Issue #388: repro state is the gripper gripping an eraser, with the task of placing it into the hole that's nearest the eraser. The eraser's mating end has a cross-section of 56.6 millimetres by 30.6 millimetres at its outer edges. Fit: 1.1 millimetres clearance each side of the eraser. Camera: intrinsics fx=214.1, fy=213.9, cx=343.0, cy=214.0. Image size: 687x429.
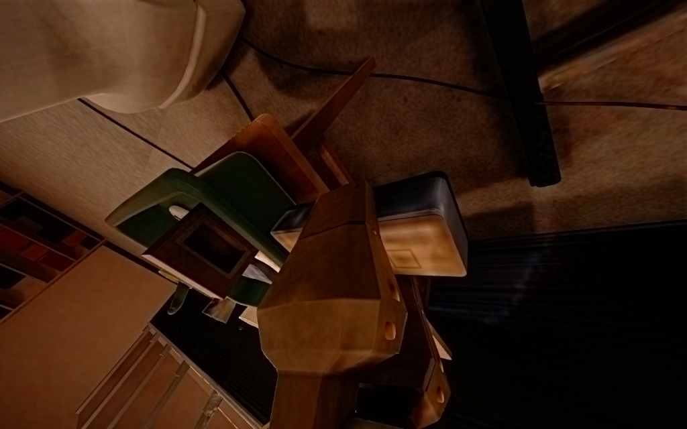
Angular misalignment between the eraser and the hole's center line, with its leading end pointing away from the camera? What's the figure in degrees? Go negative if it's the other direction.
1

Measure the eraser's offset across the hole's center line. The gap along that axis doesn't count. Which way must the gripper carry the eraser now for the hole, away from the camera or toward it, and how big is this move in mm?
Toward the camera, 24.7 mm.

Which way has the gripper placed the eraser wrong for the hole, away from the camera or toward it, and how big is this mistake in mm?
Away from the camera, 24.7 mm.
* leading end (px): [298, 240]
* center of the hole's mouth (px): [217, 247]
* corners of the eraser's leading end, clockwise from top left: [287, 207], [322, 245], [308, 271], [268, 233]
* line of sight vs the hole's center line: 22°
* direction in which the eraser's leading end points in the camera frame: [-0.77, 0.13, 0.62]
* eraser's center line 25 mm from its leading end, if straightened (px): [318, 238]
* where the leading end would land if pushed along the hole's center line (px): [239, 245]
